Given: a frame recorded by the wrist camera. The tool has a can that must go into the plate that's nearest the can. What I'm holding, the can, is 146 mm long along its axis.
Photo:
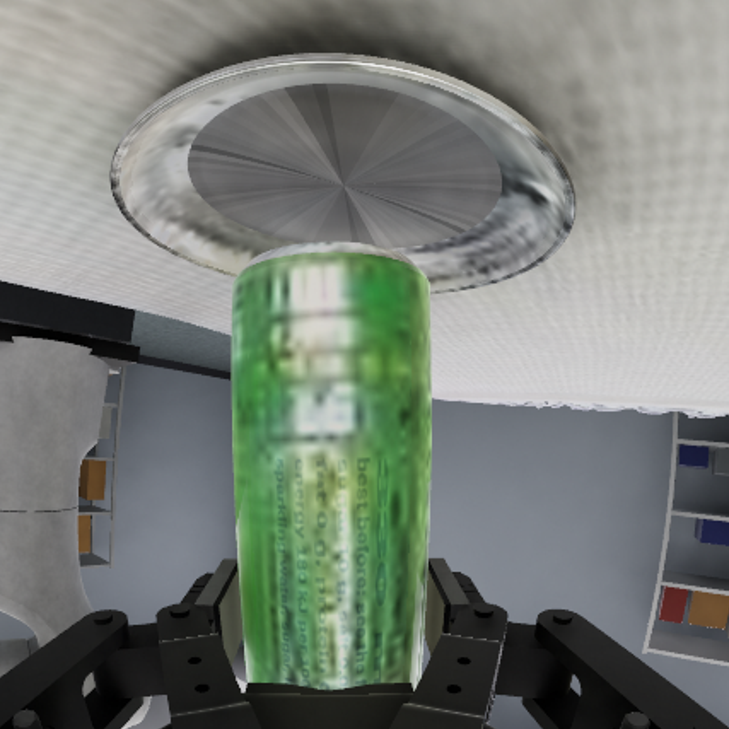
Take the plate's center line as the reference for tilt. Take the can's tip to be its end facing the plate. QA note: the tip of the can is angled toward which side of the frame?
Left
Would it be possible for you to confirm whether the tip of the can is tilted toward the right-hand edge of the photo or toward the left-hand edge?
It is tilted toward the left-hand edge.
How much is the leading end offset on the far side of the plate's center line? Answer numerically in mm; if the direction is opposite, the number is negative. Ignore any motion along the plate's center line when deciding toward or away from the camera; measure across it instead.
1.1
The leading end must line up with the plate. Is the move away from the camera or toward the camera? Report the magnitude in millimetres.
1.1 mm toward
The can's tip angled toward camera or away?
toward
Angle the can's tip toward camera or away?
away
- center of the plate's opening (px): (339, 222)
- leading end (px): (330, 268)
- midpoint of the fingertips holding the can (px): (333, 590)
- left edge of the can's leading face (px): (244, 270)
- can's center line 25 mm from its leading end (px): (331, 351)
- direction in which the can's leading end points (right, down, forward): [-0.01, -0.99, -0.15]
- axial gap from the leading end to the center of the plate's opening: 15.3 mm
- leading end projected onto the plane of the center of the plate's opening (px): (334, 223)
